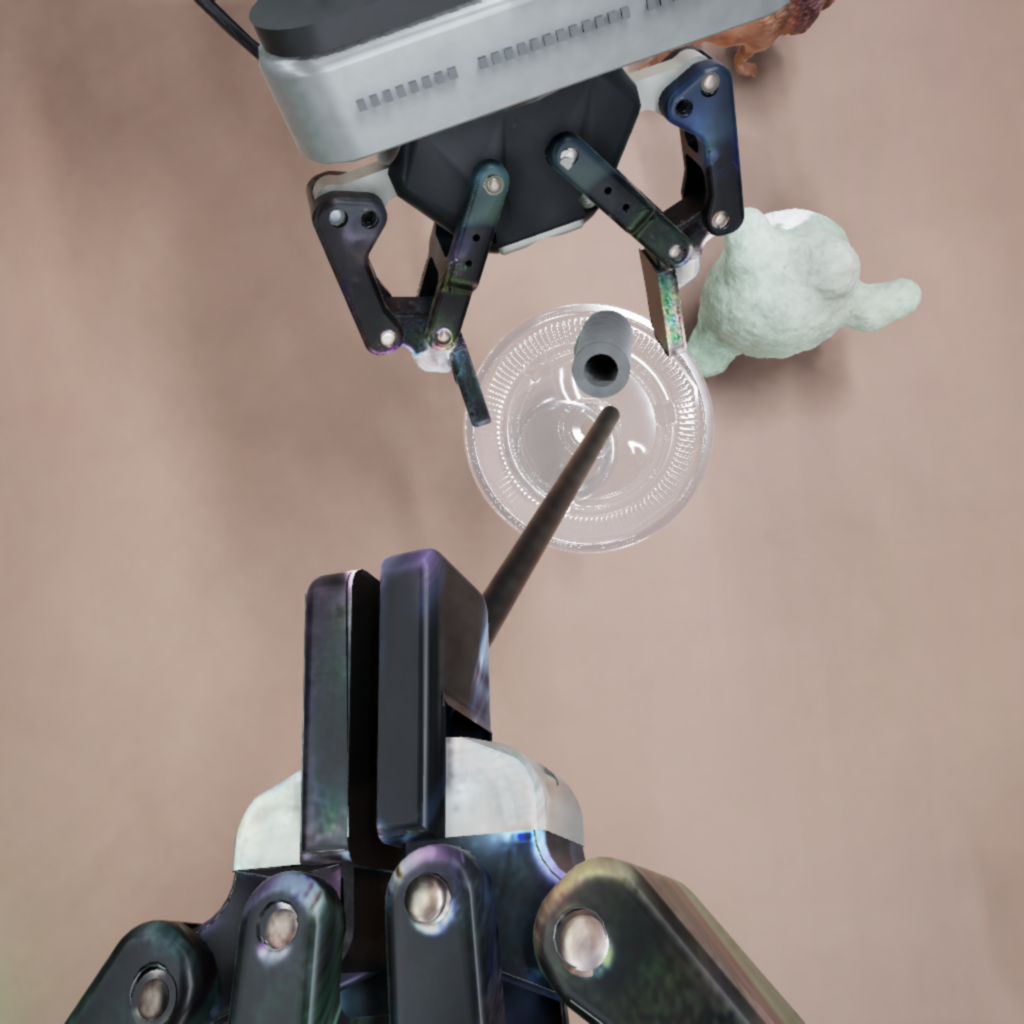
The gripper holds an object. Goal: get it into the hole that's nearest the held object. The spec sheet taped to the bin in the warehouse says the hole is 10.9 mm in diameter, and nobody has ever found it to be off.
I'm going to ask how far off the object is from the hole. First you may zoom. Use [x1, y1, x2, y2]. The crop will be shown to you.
[520, 300, 690, 470]
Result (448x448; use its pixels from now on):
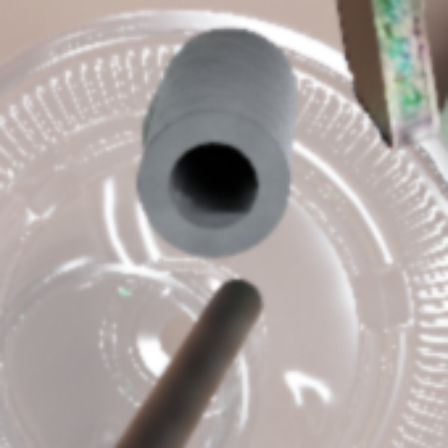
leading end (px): [237, 303]
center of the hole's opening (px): [213, 186]
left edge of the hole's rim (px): [168, 180]
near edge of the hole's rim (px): [219, 142]
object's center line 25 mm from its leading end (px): [202, 361]
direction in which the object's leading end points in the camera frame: [0.24, -0.34, 0.91]
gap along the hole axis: 24.8 mm
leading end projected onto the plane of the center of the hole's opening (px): [245, 237]
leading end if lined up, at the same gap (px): [202, 249]

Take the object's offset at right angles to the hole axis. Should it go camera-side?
Yes.

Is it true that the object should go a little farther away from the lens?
No

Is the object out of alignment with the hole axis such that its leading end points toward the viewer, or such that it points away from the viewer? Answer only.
away

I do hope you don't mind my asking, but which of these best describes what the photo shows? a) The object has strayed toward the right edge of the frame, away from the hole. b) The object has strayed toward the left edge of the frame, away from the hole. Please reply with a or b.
a

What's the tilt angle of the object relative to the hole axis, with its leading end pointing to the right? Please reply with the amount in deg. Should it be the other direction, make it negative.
7

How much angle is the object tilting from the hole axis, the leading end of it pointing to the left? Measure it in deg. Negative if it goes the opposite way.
-7
